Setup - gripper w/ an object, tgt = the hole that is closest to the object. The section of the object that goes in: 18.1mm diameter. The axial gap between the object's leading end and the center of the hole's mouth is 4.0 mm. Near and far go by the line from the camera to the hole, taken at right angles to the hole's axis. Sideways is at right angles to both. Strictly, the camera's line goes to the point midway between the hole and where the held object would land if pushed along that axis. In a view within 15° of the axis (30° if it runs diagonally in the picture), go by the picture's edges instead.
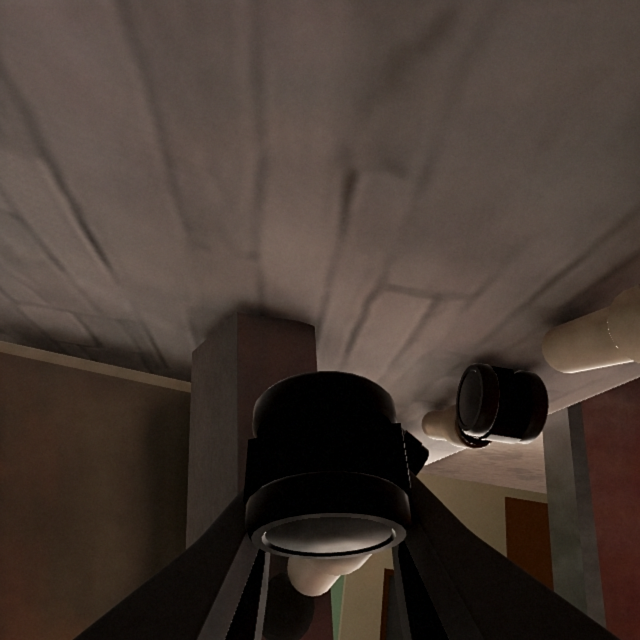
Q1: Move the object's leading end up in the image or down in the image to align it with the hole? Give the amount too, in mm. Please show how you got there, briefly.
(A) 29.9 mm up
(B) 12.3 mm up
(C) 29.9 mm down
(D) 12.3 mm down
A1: Leading end at [311, 568], hole at [286, 607]
Gap along the axis ≈ 4.0 mm
Pushed straight in, it lands at [305, 567]
Its miss has a component of 44.4 px up in the image
Scale that way ≈ 3.62 px/mm
Offset = 44.4 / 3.62 = 12.3 mm
So: D
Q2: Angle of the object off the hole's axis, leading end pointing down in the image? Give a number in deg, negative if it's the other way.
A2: 12
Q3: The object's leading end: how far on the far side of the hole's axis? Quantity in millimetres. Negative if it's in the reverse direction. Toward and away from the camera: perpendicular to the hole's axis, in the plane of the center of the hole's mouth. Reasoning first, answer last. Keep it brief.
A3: Leading end at [311, 568], hole at [286, 607]
Gap along the axis ≈ 4.0 mm
Pushed straight in, it lands at [305, 567]
Its miss has a component of 9.3 px away from the camera
Scale that way ≈ 2.77 px/mm
Offset = 9.3 / 2.77 = 3.4 mm
So: 3.4
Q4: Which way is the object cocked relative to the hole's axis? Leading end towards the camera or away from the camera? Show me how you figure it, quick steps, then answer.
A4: Leading end at [311, 568]
50 mm back along its center line: [344, 516]
If it were straight, that would be at [418, 589]
The difference has a component of 71.3 px towards the camera
At about 3.5 px/mm, that's 71.3 / 3.5 = 20.4 mm
Its tail end leans asin(20.4 / 50) = 24° that way, so its leading end points away from the camera
So: away
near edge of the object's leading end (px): [287, 564]
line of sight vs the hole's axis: 29°
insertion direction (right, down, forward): [-0.51, 0.32, 0.80]
